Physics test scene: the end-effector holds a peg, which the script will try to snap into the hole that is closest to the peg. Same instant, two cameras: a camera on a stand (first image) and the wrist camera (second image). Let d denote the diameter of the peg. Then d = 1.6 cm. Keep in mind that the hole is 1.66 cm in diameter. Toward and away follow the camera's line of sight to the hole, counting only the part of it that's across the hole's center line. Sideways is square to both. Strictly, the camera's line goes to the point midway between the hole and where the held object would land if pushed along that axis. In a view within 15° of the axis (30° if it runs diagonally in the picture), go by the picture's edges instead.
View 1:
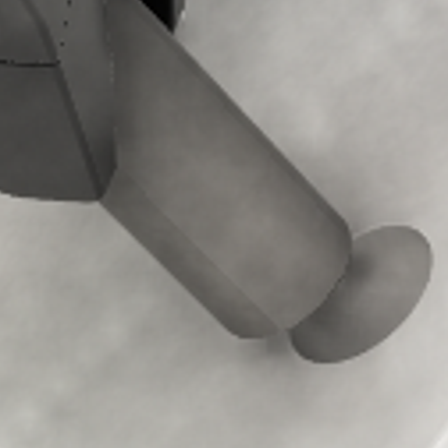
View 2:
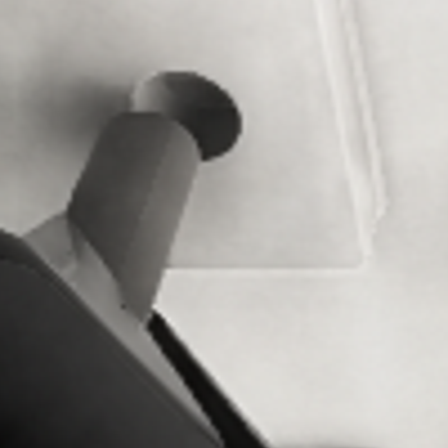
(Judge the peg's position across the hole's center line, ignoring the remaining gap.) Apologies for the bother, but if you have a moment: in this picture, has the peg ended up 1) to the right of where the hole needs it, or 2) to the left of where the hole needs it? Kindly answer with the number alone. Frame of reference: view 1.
2

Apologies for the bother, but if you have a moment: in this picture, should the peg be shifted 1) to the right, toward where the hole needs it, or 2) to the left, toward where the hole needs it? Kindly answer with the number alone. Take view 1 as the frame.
1

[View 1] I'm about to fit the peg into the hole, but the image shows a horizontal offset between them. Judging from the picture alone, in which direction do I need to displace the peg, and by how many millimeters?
Right, 4.0 mm.

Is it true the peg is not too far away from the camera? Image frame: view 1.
No
